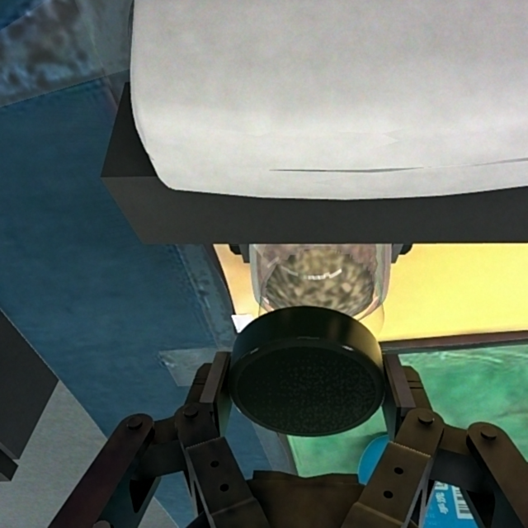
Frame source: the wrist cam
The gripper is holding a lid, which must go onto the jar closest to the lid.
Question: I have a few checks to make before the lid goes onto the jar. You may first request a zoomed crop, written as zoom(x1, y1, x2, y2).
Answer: zoom(190, 220, 440, 470)
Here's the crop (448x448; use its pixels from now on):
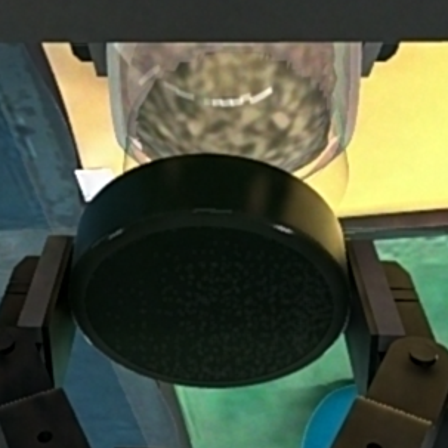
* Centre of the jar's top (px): [233, 151]
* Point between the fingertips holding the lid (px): [207, 270]
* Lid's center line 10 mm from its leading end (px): [207, 282]
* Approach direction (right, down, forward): [0.07, -0.64, 0.76]
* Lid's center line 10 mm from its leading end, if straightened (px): [207, 283]
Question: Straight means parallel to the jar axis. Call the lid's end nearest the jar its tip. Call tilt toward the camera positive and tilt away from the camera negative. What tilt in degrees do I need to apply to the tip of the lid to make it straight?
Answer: +3°
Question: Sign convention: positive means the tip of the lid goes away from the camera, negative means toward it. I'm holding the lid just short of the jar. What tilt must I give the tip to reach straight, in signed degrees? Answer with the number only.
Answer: -3
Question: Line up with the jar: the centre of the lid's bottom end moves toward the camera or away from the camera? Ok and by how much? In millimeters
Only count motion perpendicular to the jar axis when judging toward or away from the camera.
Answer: Toward, 0.4 mm
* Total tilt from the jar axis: 3 degrees
